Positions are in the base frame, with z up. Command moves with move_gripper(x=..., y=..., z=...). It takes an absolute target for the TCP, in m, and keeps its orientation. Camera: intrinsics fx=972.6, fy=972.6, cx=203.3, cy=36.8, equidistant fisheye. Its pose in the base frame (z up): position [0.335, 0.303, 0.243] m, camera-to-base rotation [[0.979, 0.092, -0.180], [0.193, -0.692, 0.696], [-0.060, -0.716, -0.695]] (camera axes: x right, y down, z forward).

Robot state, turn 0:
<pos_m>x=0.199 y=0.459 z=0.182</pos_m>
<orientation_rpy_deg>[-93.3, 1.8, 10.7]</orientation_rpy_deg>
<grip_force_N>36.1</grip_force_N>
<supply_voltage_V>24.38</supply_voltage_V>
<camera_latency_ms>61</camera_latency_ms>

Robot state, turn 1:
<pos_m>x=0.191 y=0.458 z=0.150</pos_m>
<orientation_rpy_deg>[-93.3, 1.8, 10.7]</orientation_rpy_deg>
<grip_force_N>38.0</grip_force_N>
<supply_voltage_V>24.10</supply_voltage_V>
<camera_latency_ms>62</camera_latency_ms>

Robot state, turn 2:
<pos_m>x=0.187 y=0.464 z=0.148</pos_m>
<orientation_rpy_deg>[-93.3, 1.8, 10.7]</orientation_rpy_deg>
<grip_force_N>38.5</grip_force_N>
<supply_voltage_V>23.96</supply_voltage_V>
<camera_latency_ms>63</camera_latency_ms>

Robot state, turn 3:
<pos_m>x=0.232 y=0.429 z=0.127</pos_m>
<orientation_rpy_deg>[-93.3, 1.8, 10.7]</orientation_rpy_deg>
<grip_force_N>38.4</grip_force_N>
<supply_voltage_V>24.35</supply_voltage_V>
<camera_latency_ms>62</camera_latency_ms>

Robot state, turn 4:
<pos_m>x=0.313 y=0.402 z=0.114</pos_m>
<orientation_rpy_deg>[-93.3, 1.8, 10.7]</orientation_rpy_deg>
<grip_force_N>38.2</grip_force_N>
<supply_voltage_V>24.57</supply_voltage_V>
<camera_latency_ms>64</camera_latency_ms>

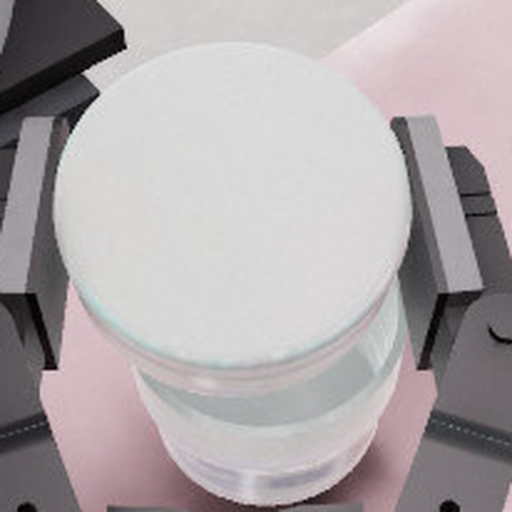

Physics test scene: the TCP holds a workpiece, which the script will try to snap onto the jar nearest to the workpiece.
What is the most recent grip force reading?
38.2 N

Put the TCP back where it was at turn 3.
move_gripper(x=0.232, y=0.429, z=0.127)

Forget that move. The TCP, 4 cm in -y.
move_gripper(x=0.313, y=0.362, z=0.114)

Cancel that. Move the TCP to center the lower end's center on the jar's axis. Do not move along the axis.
move_gripper(x=0.319, y=0.397, z=0.114)
